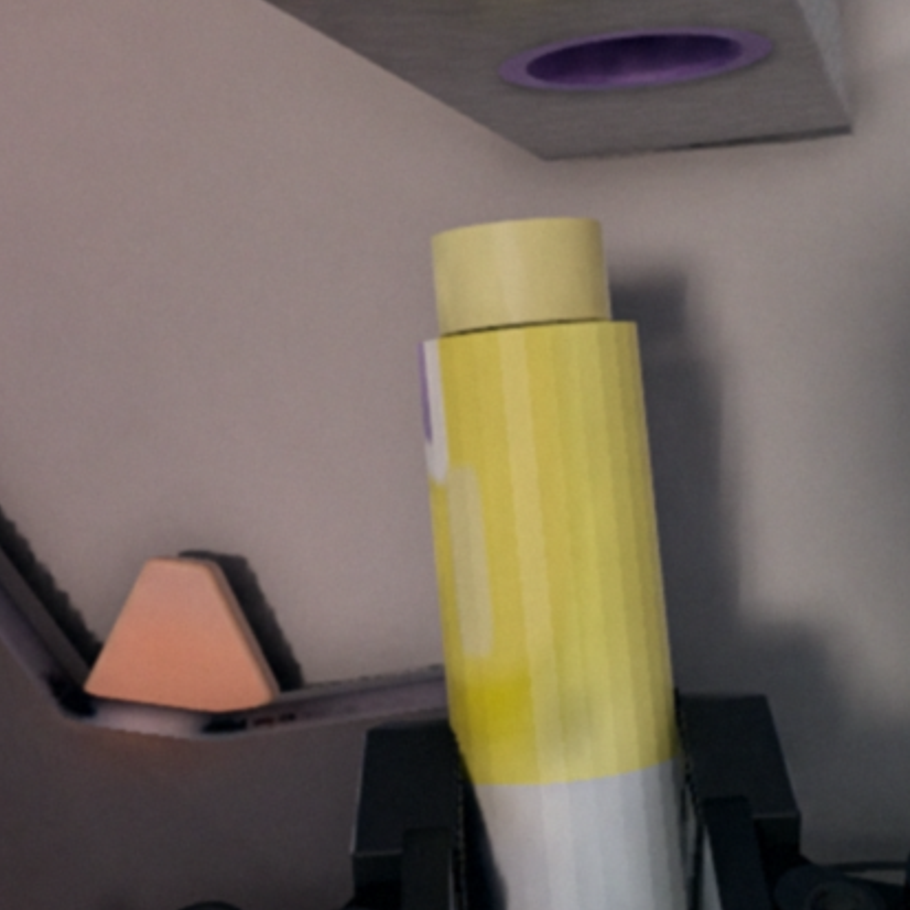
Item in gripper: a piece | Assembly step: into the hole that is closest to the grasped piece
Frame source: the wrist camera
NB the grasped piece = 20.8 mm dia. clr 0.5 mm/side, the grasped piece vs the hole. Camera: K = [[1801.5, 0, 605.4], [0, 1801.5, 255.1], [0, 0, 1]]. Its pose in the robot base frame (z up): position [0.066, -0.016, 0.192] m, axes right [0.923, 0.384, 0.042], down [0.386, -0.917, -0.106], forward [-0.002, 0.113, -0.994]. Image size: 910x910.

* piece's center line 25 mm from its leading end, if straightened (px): (538, 495)
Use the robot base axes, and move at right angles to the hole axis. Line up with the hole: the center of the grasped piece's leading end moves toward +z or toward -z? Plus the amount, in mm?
3.5 mm -z
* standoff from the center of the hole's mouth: 16.2 mm
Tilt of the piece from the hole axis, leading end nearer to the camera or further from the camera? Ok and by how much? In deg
0 deg
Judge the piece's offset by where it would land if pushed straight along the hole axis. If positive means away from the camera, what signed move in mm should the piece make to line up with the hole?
+4.0 mm
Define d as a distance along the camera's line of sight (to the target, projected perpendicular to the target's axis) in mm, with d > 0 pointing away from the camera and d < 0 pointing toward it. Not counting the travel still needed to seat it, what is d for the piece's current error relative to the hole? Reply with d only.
-4.0
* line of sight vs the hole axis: 78 deg
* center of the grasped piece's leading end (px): (516, 230)
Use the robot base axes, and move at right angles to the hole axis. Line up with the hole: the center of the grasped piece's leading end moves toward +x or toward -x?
+x
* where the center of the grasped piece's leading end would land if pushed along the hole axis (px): (501, 63)
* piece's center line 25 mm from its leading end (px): (541, 495)
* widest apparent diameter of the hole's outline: 221 px
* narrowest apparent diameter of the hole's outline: 46 px
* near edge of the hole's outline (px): (637, 35)
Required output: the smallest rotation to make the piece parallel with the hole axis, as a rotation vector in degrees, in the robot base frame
[0, 0, -1]
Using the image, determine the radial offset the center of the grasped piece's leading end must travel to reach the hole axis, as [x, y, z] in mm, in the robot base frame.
[11.5, 6.1, -3.5]
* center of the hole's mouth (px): (635, 60)
